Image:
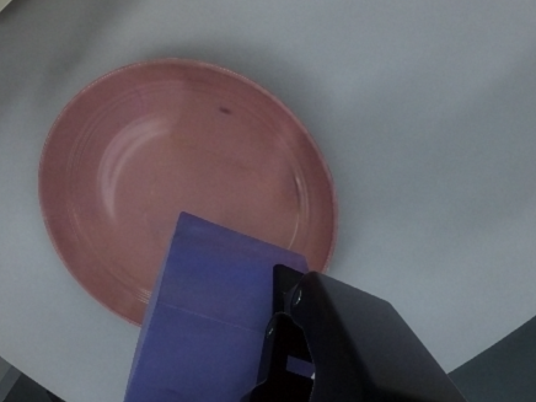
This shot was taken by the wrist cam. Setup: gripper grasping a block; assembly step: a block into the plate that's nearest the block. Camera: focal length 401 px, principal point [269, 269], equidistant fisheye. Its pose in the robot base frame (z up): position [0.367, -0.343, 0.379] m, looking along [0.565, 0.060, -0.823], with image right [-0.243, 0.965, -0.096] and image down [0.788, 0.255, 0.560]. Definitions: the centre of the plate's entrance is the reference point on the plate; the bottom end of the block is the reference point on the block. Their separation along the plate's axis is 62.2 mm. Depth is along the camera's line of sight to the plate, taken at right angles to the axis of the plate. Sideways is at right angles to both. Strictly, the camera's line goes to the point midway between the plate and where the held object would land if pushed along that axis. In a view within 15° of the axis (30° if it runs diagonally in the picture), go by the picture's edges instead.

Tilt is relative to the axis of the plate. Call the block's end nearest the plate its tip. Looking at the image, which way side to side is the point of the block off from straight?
Left
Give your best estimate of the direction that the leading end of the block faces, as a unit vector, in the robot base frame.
[0.04, -0.15, -0.99]
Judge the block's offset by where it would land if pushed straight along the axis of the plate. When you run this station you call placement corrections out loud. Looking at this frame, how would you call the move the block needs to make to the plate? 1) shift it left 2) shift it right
1
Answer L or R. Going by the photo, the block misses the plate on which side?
R
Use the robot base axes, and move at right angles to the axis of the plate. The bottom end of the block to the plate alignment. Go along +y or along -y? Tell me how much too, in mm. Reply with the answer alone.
40.8 mm -y
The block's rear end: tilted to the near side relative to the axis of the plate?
yes
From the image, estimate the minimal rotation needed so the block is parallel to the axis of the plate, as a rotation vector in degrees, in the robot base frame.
[9, 2, 0]
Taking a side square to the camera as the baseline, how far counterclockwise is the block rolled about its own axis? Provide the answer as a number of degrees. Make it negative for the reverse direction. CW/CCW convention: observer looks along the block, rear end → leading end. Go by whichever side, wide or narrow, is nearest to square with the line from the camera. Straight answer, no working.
-18
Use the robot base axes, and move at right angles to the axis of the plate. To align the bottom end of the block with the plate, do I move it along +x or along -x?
+x
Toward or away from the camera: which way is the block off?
Toward the camera
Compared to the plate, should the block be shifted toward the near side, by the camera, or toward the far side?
Toward the far side, 21.5 mm.
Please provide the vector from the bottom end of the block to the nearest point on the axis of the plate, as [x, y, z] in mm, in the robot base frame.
[12.4, -40.8, 0.0]
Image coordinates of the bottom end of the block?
[220, 285]
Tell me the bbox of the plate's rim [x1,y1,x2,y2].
[40, 63, 333, 339]
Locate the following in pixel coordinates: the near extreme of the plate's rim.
[241, 79]
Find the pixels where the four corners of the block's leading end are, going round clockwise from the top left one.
[181, 209], [306, 255], [252, 345], [144, 312]
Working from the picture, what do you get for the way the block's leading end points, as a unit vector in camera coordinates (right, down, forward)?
[-0.06, -0.56, 0.83]
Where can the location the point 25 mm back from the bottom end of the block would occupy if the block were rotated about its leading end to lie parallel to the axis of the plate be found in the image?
[209, 321]
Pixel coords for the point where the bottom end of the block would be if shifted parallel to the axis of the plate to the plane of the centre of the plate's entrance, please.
[241, 223]
